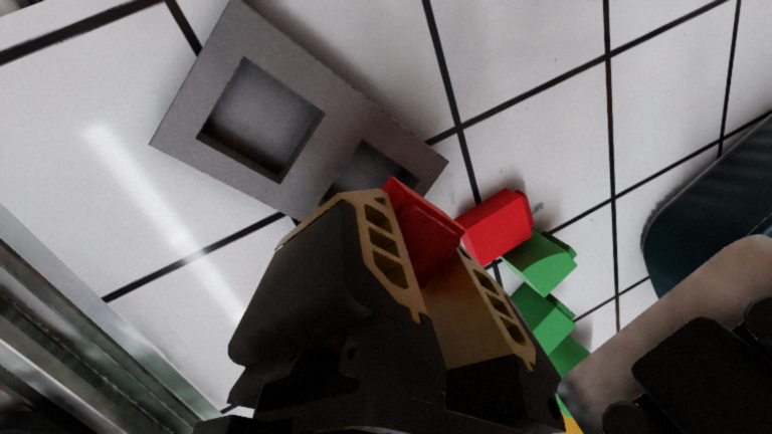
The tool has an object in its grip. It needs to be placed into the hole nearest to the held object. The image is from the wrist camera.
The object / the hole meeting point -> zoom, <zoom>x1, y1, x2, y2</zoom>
<zoom>260, 90, 460, 290</zoom>
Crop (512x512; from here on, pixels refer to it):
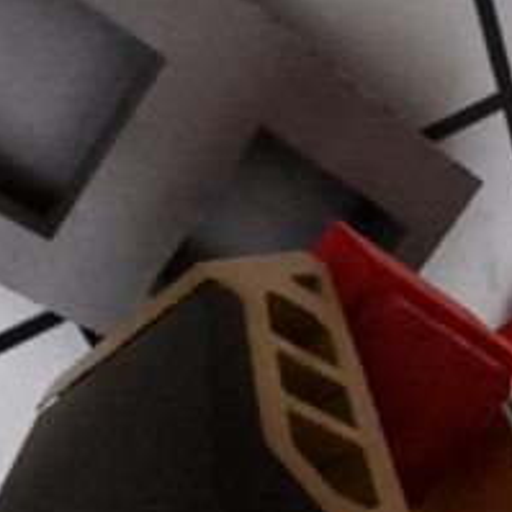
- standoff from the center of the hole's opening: 27.0 mm

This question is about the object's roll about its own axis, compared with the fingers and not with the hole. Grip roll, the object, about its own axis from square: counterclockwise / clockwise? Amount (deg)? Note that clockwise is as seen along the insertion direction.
0 deg
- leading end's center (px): (348, 343)
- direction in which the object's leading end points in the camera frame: [-0.30, -0.41, 0.86]
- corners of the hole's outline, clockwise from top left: (260, 123), (410, 228), (301, 379), (145, 294)
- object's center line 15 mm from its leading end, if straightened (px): (382, 383)
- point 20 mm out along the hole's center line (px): (315, 299)

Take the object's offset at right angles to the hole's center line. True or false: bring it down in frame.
False

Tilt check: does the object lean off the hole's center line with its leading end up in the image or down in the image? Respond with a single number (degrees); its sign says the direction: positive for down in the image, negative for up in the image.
-1

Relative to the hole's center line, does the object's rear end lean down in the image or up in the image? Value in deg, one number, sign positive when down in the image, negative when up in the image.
1
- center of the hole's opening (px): (282, 260)
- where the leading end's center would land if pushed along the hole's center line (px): (300, 285)
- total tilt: 2 deg
